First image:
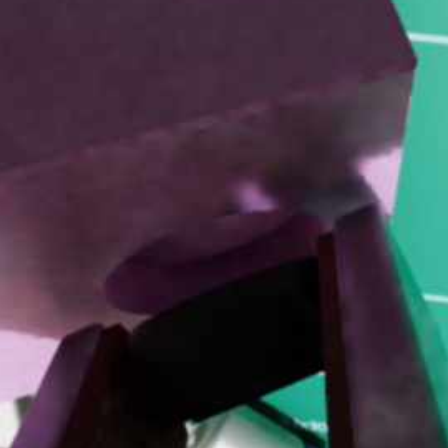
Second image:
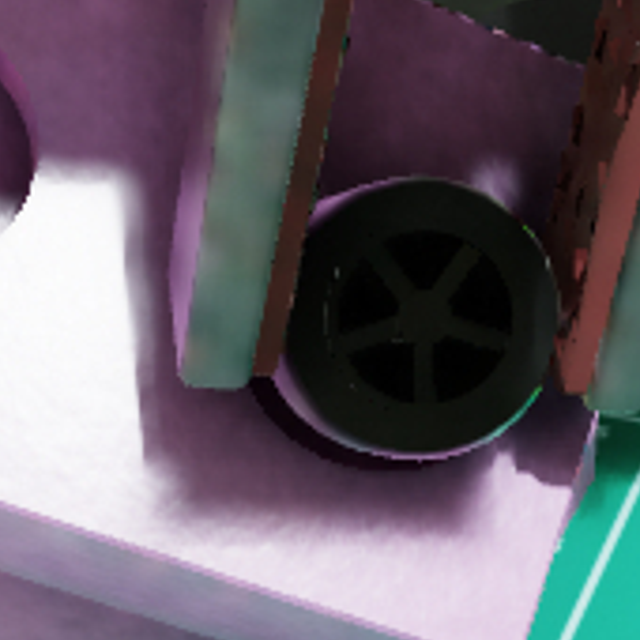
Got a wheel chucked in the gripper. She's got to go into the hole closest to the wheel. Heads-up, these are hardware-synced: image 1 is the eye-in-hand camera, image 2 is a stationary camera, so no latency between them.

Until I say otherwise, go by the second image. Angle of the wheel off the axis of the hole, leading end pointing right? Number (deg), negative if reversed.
-1

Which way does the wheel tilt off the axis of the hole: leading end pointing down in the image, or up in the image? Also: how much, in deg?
14° up

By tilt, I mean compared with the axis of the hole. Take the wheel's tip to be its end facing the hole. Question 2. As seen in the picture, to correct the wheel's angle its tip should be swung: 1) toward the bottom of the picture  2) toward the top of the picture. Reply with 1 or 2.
1
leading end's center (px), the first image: [229, 295]
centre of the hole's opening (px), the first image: [219, 266]
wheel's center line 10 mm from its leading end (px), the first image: [261, 380]
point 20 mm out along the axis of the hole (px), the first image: [267, 438]
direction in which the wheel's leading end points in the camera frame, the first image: [-0.37, -0.90, 0.21]
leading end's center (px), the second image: [397, 317]
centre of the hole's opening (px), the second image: [386, 328]
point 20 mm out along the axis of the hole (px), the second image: [436, 271]
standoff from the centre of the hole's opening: 4 mm
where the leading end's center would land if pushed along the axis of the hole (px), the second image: [388, 327]
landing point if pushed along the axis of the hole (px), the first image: [221, 265]

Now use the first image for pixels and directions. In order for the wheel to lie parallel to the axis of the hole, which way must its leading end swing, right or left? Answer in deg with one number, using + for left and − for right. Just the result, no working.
-5

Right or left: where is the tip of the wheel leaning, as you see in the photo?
left
